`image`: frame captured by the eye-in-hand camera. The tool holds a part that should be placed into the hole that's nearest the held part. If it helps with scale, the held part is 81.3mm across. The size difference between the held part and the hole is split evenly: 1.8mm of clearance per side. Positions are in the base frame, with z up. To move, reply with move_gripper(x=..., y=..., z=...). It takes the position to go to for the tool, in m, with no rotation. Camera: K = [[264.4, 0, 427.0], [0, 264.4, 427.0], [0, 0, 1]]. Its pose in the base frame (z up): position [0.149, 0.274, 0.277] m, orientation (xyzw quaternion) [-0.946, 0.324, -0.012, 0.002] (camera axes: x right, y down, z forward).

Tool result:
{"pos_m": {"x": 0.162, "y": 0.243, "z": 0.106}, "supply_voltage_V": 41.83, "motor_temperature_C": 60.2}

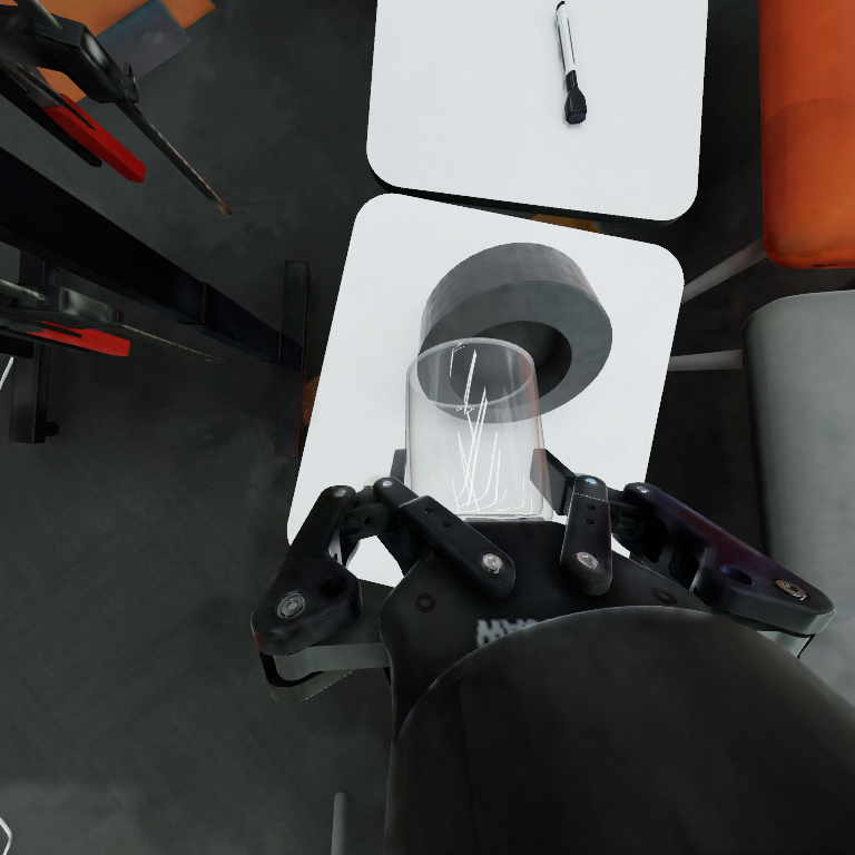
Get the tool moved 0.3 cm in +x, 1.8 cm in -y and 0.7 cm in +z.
move_gripper(x=0.165, y=0.225, z=0.113)
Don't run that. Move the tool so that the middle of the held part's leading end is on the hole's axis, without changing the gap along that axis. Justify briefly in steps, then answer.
Now at {"x": 0.162, "y": 0.243, "z": 0.106}
Move by {"x": 0.020, "y": -0.024, "z": -0.008}
x: 0.162 + 0.020 = 0.182
y: 0.243 - 0.024 = 0.219
z: 0.106 - 0.008 = 0.098
Final answer: move_gripper(x=0.182, y=0.219, z=0.098)
